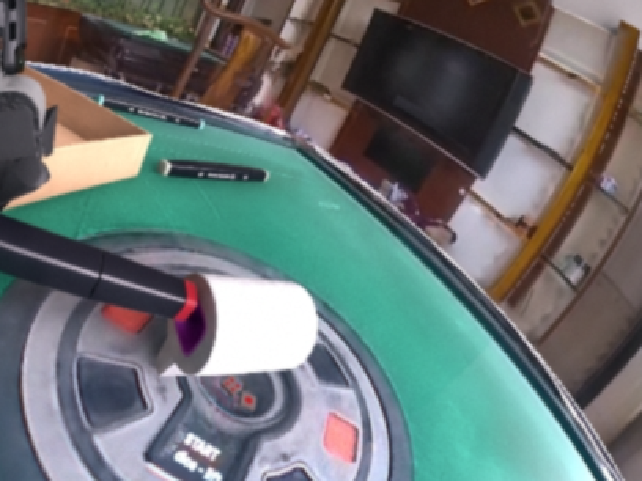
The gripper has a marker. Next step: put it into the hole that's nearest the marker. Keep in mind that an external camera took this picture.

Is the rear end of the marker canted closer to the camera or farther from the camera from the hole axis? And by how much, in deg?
2 deg farther
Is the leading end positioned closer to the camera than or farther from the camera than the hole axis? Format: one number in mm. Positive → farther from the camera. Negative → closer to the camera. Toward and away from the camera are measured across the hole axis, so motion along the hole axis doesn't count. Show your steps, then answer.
Leading end at [189, 302], hole at [189, 323]
Gap along the axis ≈ 1.2 mm
Pushed straight in, it lands at [192, 302]
Its miss has a component of 2.1 px closer to the camera
Scale that way ≈ 1.27 px/mm
Offset = 2.1 / 1.27 = 1.7 mm
=> -1.7
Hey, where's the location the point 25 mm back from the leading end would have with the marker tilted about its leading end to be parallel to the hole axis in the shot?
[125, 297]
